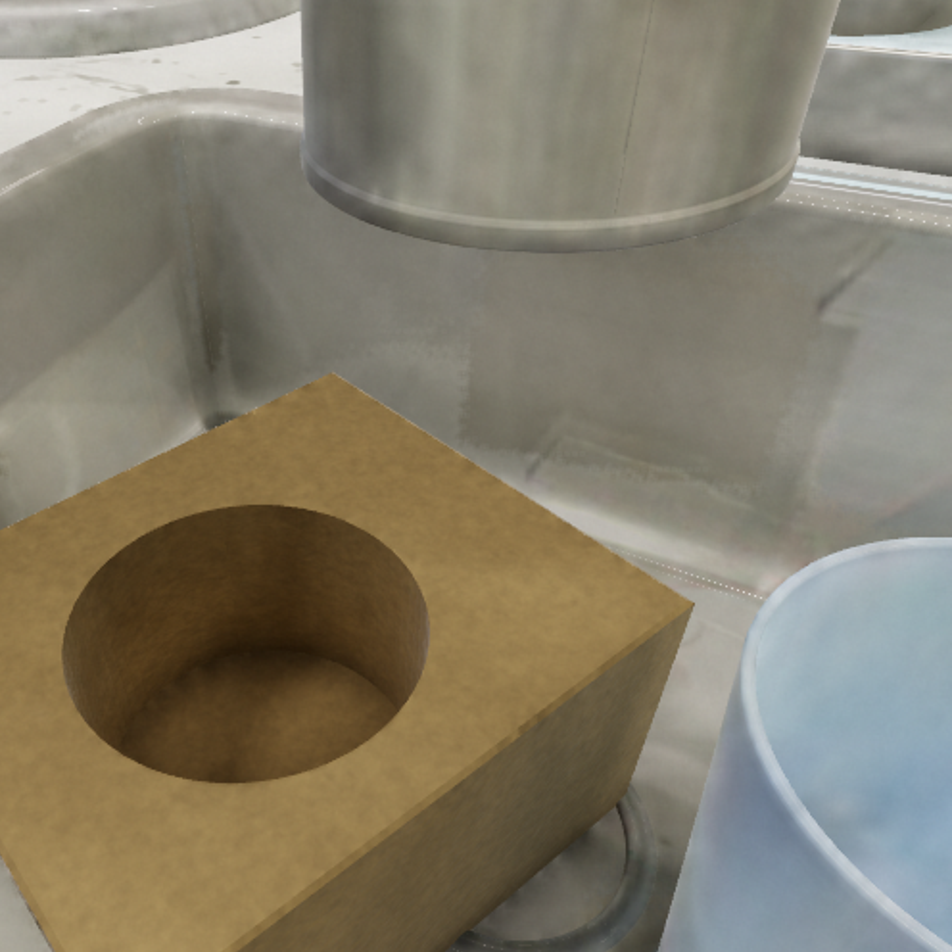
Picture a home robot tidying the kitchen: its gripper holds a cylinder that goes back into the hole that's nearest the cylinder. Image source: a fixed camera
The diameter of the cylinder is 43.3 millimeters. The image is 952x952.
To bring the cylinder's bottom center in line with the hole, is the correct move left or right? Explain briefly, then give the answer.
Bottom at [534, 150], hole at [244, 623]
Gap along the axis ≈ 52.5 mm
Pushed straight in, it lands at [483, 558]
Its miss has a component of 238.2 px right
Scale that way ≈ 7.81 px/mm
Offset = 238.2 / 7.81 = 30.5 mm
=> Left
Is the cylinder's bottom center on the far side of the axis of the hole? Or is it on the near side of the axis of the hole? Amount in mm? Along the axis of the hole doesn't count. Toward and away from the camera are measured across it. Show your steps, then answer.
Bottom at [534, 150], hole at [244, 623]
Gap along the axis ≈ 52.5 mm
Pushed straight in, it lands at [483, 558]
Its miss has a component of 67.8 px to the far side
Scale that way ≈ 5.6 px/mm
Offset = 67.8 / 5.6 = 12.1 mm
=> Far side, 12.1 mm
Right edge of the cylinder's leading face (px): [780, 141]
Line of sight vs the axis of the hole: 42 degrees
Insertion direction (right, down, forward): [0.06, 0.73, 0.68]
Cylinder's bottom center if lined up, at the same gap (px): [191, 216]
